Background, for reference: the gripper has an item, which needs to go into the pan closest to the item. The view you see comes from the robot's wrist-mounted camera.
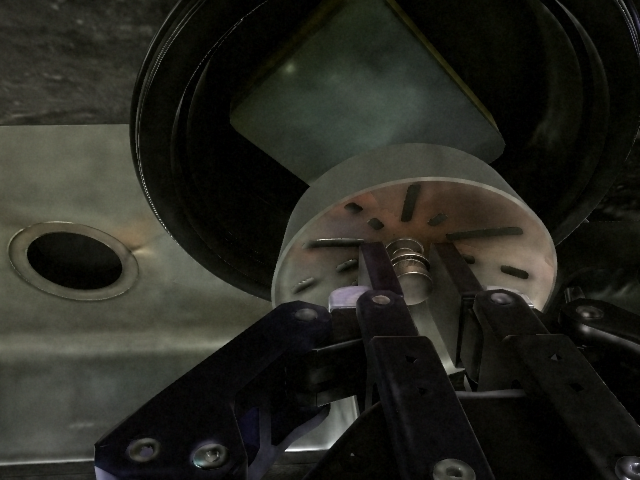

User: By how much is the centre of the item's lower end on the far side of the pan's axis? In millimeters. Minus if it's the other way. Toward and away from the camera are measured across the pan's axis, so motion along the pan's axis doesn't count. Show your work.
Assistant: Leading end at (401,246), pan at (387,180)
Gap along the axis ≈ 26.1 mm
Pushed straight in, it lands at (390,193)
Its miss has a component of 13.4 px away from the camera
Scale that way ≈ 2.0 px/mm
Offset = 13.4 / 2.0 = 6.7 mm
=> 6.7

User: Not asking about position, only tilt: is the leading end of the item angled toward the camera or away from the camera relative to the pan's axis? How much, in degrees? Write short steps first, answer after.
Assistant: If it were straight, the item would be seen about 50° from end-on
It's seen about 41° from end-on
Its rear end leans 50 - 41 = 9° toward the camera, so its leading end points away from the camera
=> away, 9°

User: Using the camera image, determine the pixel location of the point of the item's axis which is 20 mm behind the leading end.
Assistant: (410,288)

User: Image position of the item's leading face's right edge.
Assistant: (520,221)

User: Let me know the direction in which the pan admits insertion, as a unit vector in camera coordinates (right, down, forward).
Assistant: [-0.05, -0.74, 0.67]

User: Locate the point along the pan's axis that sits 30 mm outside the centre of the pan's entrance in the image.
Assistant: (400,242)

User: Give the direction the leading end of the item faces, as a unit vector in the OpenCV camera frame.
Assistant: [-0.03, -0.63, 0.78]

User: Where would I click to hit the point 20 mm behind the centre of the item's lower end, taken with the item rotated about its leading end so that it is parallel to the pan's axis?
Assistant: (411,295)

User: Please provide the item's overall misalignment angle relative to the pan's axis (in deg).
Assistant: 9°
